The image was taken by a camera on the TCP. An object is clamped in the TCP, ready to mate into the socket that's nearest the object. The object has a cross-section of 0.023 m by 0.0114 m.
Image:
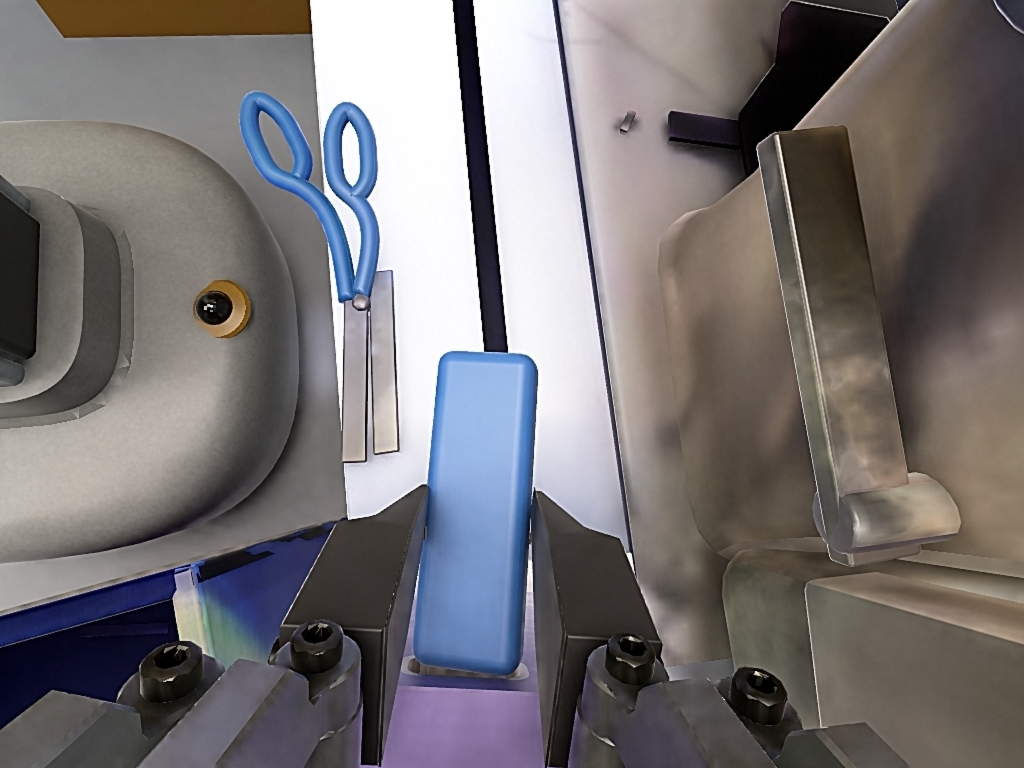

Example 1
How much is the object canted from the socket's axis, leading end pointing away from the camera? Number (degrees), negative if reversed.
-1

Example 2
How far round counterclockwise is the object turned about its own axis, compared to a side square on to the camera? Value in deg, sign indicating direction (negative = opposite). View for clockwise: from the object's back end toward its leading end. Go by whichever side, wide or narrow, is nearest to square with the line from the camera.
-12

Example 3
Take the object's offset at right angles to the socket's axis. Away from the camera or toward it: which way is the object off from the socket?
toward

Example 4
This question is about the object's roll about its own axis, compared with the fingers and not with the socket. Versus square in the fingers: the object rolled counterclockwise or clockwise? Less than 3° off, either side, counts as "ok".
clockwise

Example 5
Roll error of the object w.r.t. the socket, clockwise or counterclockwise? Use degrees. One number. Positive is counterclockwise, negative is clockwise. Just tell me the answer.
-14

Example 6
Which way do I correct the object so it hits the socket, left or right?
left

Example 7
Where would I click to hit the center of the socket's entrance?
(464, 667)

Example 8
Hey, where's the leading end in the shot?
(467, 668)

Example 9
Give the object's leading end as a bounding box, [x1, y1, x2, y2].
[415, 658, 518, 680]

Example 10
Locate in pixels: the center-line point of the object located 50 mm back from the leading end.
(485, 430)

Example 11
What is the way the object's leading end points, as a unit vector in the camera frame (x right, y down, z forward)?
[-0.07, 0.98, -0.20]

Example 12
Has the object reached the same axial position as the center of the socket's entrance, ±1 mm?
yes

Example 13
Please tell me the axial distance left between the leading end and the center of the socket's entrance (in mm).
0 mm

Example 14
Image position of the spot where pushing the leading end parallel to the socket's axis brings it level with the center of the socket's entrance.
(467, 670)

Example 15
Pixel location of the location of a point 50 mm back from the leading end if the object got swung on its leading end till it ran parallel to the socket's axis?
(487, 430)

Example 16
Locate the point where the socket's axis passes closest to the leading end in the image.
(464, 665)
